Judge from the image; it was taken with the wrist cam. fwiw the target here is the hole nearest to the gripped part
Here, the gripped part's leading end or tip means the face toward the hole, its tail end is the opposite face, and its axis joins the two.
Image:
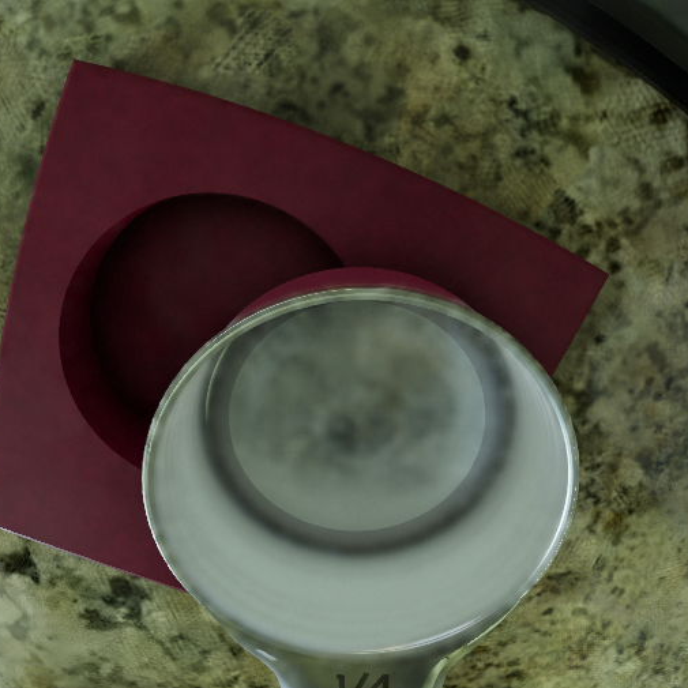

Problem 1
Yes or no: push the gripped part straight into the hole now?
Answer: No. Shift the gripped part 2.76 cm left and 0.38 cm closer to the camera. Then slide it straight in.
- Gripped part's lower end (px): (357, 423)
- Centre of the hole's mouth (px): (208, 352)
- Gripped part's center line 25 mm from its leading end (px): (362, 507)
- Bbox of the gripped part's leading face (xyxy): [199, 265, 514, 551]
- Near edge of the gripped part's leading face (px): (395, 269)
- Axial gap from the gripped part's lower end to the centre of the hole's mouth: 1.16 cm
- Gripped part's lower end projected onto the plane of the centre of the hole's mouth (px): (354, 397)
